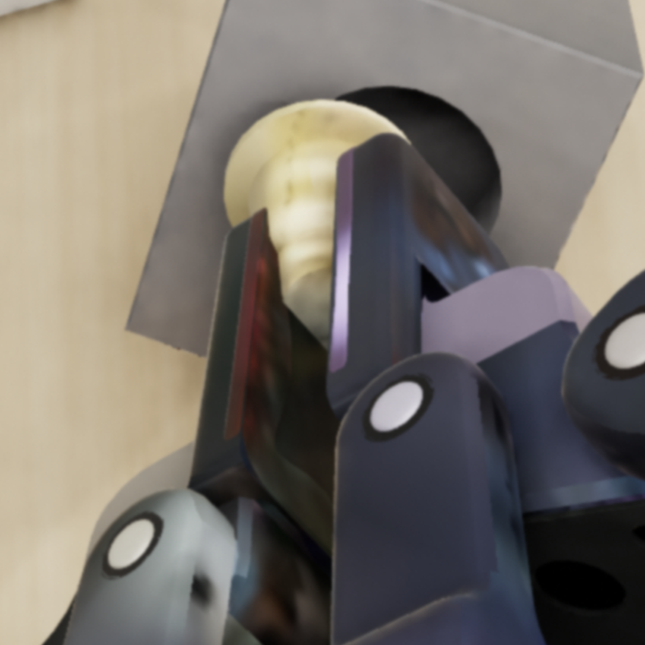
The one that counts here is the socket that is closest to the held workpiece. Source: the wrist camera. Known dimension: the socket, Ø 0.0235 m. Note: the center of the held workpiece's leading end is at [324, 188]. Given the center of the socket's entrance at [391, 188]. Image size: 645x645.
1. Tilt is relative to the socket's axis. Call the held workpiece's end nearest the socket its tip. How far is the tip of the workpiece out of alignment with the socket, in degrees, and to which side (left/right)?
9 degrees, left
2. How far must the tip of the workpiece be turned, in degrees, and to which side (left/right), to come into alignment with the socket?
9 degrees, right
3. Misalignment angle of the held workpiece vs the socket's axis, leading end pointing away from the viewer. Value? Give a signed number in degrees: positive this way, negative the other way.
-4
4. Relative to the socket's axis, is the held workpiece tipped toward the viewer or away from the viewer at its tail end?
away
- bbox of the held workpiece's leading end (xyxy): [224, 100, 423, 270]
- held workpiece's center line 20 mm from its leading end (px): [323, 300]
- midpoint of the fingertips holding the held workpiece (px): [369, 251]
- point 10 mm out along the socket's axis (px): [382, 231]
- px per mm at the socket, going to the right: 9.3
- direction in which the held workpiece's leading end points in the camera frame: [-0.01, -0.51, 0.86]
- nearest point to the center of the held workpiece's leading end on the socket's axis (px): [388, 202]
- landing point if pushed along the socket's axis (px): [328, 175]
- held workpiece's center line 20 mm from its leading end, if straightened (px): [295, 280]
